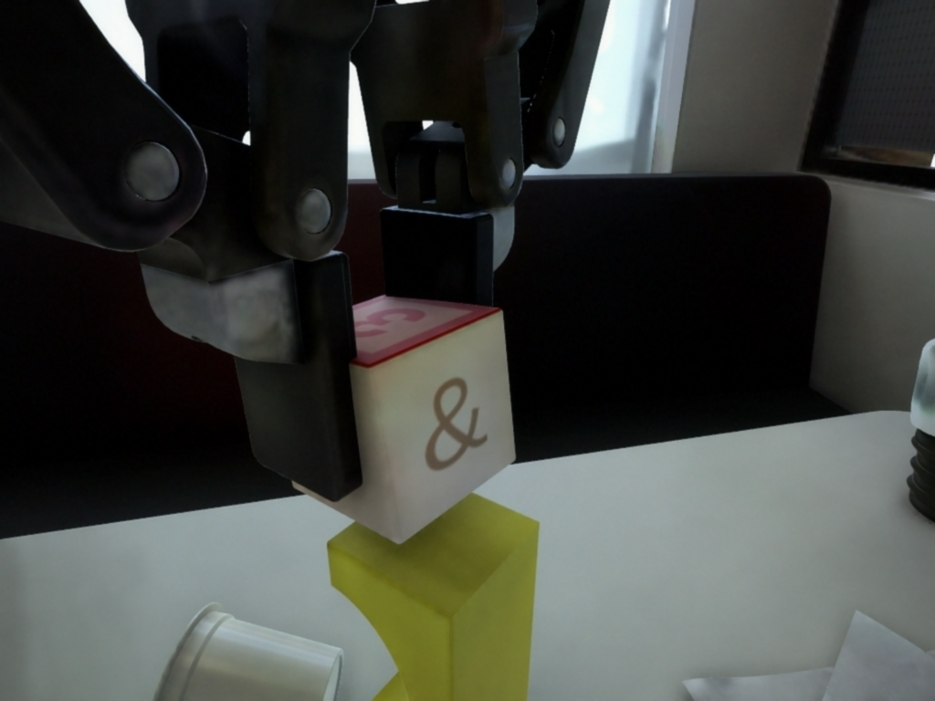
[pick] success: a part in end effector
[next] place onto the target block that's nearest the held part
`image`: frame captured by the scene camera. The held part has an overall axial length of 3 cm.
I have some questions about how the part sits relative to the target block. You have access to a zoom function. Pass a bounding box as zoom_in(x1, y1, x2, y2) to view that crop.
zoom_in(190, 171, 720, 701)
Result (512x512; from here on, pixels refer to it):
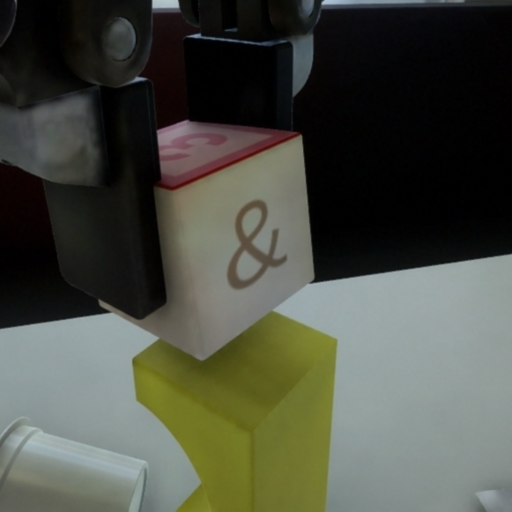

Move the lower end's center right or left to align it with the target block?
right

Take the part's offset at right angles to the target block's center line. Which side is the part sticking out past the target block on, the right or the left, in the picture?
left

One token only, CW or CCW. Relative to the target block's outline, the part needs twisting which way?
CCW

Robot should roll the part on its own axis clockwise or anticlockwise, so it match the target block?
anticlockwise

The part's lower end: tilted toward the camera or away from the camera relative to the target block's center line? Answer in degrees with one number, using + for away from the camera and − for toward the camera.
-4

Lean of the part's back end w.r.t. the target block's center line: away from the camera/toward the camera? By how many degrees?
away, 4°

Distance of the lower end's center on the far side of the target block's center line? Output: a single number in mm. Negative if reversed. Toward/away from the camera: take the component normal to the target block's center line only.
6

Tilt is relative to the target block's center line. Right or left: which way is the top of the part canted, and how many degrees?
Left, 6 degrees

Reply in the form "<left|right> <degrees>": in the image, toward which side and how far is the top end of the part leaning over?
left 6

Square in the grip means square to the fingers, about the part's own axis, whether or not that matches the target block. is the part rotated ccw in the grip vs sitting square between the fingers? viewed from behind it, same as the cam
no

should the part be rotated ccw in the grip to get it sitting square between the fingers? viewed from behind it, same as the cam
yes
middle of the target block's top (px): (237, 348)
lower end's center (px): (207, 293)
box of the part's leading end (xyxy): [98, 244, 316, 363]
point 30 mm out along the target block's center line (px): (235, 209)
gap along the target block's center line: 9 mm
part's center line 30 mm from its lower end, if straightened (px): (202, 149)
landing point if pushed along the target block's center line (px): (209, 331)
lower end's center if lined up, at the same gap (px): (236, 309)
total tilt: 7°
